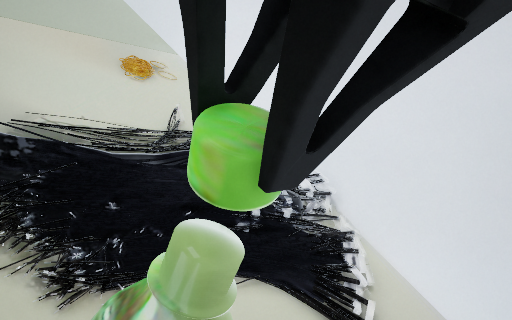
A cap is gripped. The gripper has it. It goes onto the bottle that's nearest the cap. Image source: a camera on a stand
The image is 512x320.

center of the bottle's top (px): [209, 241]
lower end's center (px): [235, 178]
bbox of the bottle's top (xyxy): [173, 218, 244, 268]
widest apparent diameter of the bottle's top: 75 px
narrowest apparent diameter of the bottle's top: 44 px
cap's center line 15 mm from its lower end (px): [242, 138]
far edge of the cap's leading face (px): [244, 152]
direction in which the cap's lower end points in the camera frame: [-0.17, 0.79, 0.58]
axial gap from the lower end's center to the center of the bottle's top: 22.9 mm
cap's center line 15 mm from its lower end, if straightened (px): [252, 136]
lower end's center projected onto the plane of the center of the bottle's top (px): [211, 235]

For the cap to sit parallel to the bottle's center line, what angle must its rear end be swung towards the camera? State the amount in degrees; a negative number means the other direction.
-12.2

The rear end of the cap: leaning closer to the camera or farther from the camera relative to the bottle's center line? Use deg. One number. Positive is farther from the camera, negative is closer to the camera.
-12.2

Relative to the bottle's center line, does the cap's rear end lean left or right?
left

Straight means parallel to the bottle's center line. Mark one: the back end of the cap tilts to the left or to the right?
left

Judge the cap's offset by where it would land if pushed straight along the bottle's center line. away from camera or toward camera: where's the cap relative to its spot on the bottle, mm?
away from camera, 3.8 mm
